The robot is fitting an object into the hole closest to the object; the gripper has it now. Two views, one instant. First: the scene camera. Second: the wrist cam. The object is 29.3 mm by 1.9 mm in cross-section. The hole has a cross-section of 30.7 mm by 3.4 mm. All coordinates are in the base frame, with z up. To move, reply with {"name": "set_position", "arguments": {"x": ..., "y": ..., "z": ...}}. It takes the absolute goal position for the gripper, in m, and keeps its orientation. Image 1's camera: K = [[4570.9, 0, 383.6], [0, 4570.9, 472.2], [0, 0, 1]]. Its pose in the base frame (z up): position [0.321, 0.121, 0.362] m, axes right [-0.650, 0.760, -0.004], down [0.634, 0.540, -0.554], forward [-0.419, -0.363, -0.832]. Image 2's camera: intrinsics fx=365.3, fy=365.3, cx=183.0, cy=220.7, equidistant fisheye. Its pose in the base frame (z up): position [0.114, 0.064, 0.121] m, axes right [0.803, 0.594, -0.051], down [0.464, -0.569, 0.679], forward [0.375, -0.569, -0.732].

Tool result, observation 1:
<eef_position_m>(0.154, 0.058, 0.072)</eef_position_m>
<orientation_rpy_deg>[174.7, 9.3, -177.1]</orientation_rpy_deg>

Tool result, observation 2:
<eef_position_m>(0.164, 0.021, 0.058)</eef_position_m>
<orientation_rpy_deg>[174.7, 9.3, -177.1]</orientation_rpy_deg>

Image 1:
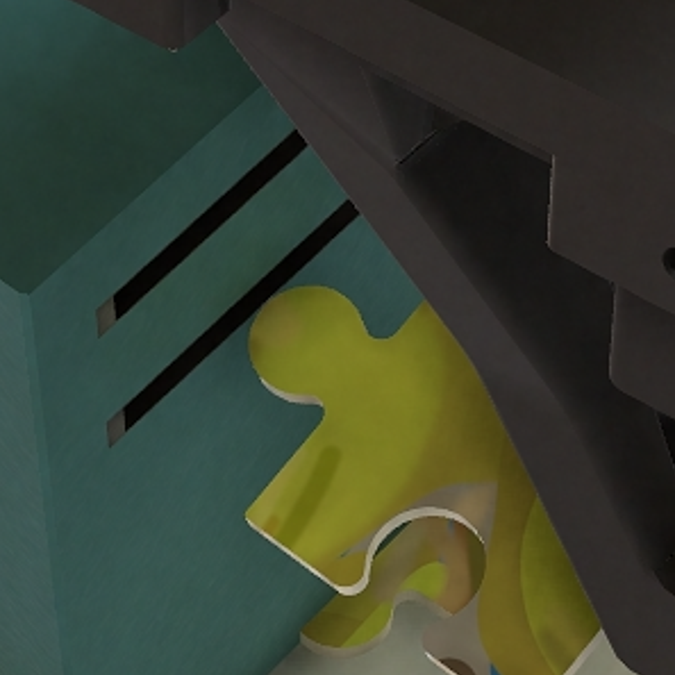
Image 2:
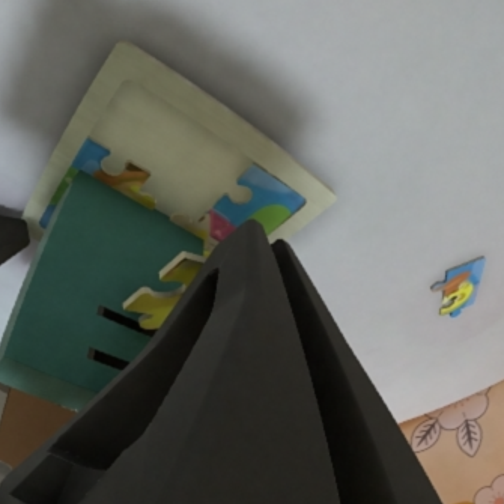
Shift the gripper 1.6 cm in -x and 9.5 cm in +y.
{"name": "set_position", "arguments": {"x": 0.148, "y": 0.116, "z": 0.058}}
